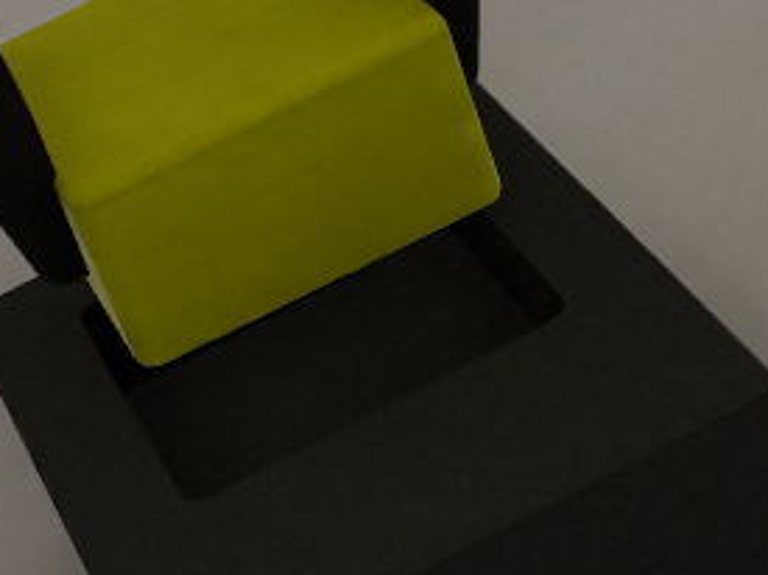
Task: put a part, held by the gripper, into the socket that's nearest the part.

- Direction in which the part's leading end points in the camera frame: [0.37, 0.76, 0.53]
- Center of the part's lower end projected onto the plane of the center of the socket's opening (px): (302, 295)
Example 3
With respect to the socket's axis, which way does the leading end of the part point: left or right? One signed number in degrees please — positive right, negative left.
-1
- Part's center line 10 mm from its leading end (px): (219, 94)
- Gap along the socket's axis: 8.3 mm
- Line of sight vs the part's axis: 60°
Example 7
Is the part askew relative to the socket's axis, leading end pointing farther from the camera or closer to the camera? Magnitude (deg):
1° closer
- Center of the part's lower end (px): (264, 207)
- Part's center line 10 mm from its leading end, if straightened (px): (216, 97)
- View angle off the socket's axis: 57°
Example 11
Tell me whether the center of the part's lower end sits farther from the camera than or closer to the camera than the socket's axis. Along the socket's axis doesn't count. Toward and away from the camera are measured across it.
Farther
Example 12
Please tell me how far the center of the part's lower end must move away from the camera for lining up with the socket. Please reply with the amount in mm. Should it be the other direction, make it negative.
-2.2
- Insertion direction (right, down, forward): [0.39, 0.74, 0.55]
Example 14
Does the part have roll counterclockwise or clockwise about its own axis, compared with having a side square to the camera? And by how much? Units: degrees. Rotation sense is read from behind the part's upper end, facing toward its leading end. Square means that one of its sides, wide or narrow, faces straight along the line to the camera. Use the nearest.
8° counterclockwise
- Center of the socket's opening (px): (307, 310)
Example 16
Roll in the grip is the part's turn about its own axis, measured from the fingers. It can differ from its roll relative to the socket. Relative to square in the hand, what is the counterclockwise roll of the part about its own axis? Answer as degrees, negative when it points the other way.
0
